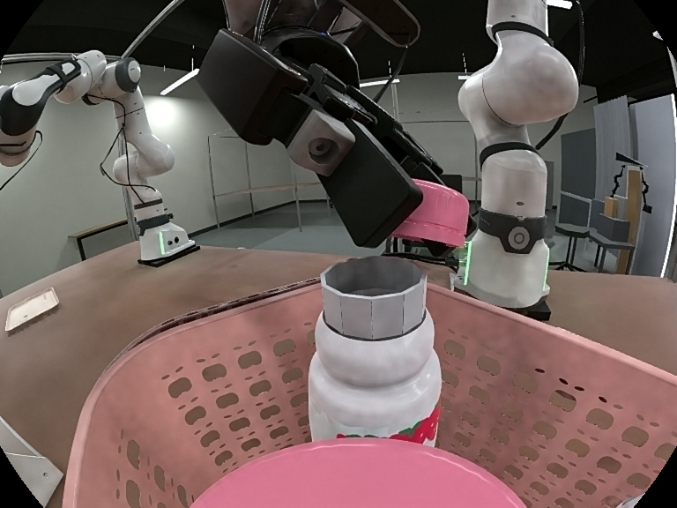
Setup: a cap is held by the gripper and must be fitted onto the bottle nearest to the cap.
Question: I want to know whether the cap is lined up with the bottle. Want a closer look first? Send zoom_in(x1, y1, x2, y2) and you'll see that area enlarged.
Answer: zoom_in(230, 130, 530, 430)
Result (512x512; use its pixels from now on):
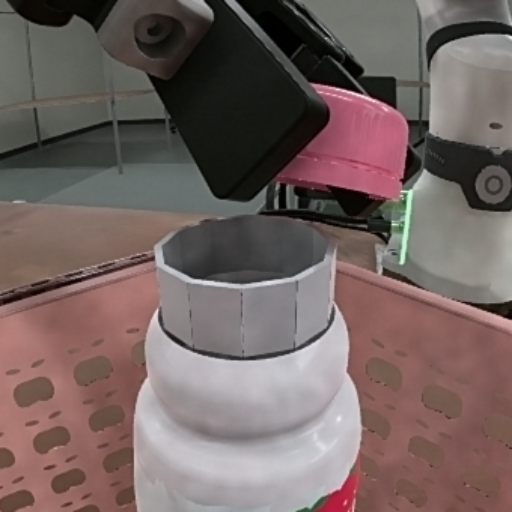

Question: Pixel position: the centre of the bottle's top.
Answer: [244, 244]

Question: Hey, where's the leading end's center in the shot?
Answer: [301, 183]

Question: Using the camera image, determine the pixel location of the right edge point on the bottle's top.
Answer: [336, 243]

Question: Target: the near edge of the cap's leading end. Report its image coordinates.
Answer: [315, 182]

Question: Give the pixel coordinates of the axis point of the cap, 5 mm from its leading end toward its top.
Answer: [305, 159]

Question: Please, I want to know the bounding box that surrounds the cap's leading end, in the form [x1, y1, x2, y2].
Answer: [203, 166, 399, 201]

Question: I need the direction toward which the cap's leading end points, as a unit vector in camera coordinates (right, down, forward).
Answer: [-0.17, 0.98, 0.07]

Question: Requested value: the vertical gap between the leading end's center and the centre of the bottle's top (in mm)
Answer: 8.6 mm

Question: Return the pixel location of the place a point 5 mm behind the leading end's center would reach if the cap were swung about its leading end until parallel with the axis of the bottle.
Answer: [301, 159]

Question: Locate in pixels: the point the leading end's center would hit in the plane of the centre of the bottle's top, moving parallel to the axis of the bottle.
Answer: [301, 223]

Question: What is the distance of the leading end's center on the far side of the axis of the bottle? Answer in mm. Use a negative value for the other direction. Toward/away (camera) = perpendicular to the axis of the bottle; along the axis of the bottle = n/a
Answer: 10.8

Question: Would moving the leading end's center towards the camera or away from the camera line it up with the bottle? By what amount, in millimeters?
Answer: Towards, 10.8 mm

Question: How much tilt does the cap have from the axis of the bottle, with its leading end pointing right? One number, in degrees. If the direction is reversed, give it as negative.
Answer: -11

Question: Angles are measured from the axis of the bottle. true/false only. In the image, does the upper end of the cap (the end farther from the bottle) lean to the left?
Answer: false

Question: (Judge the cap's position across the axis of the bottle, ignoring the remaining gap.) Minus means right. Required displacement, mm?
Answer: 11.1 mm

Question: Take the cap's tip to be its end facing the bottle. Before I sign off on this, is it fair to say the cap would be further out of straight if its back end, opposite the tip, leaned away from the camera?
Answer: Yes
